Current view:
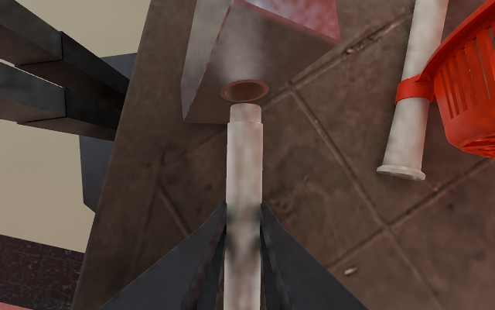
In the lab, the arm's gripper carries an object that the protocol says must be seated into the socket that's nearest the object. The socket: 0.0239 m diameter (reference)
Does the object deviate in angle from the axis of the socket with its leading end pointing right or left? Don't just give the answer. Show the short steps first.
Leading end at (245,107)
50 mm back along its center line: (244,186)
If it were straight, that would be at (254,187)
The difference has a component of 10.1 px left
At about 1.61 px/mm, that's 10.1 / 1.61 = 6.3 mm
Its rear end leans asin(6.3 / 50) = 7° that way, so its leading end points right
=> right

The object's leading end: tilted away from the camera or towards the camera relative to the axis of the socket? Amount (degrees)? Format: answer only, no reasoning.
6 degrees towards

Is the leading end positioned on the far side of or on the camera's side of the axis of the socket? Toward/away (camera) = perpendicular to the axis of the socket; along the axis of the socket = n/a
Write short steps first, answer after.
Leading end at (245,107), socket at (244,92)
Gap along the axis ≈ 8.1 mm
Pushed straight in, it lands at (244,94)
Its miss has a component of 2.0 px away from the camera
Scale that way ≈ 0.71 px/mm
Offset = 2.0 / 0.71 = 2.8 mm
=> far side

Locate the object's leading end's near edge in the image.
(245,103)

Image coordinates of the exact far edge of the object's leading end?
(246,110)

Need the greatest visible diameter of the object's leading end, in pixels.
31

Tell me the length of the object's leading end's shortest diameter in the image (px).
7

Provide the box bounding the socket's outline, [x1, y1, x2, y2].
[225, 82, 264, 100]

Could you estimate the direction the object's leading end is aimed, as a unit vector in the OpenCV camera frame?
[0.02, -1.00, -0.05]

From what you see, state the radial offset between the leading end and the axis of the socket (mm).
2.9
